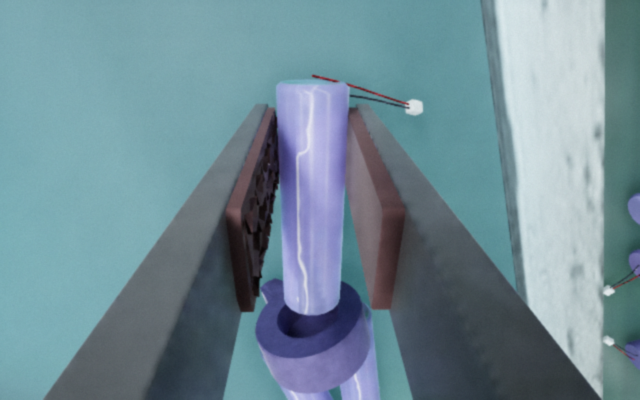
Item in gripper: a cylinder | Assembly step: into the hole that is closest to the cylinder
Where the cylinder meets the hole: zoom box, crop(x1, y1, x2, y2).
crop(180, 50, 530, 400)
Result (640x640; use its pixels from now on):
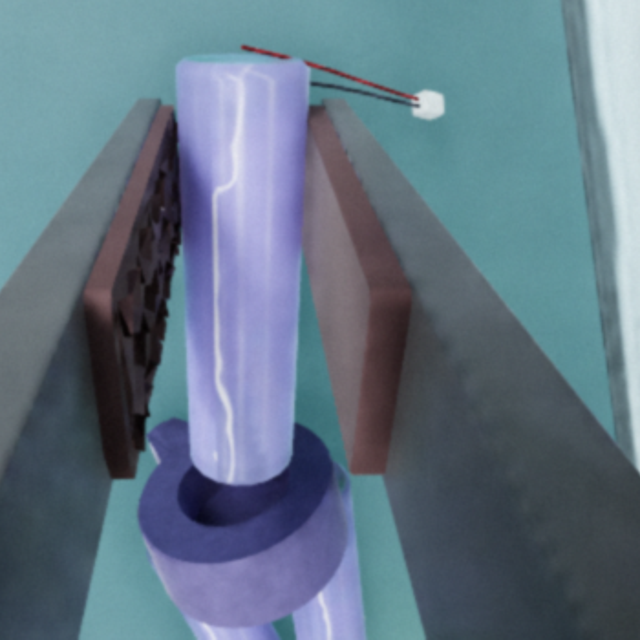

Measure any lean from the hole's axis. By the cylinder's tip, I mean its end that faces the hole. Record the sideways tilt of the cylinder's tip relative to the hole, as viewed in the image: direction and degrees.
Left, 14°

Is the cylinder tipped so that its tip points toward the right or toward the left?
Its tip points toward the left.

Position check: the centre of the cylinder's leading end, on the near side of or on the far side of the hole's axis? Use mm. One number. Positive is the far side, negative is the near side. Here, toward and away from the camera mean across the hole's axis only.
-7.5

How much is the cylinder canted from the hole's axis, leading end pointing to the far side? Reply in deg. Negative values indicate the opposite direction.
4

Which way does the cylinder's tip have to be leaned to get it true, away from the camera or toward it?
Toward
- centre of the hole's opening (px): [233, 480]
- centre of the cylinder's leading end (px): [241, 453]
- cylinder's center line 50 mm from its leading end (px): [243, 181]
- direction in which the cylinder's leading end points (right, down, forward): [-0.02, 0.92, 0.40]
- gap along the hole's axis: 11.3 mm
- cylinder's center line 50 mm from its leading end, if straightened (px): [155, 191]
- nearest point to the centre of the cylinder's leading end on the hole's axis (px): [218, 435]
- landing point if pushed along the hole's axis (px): [256, 500]
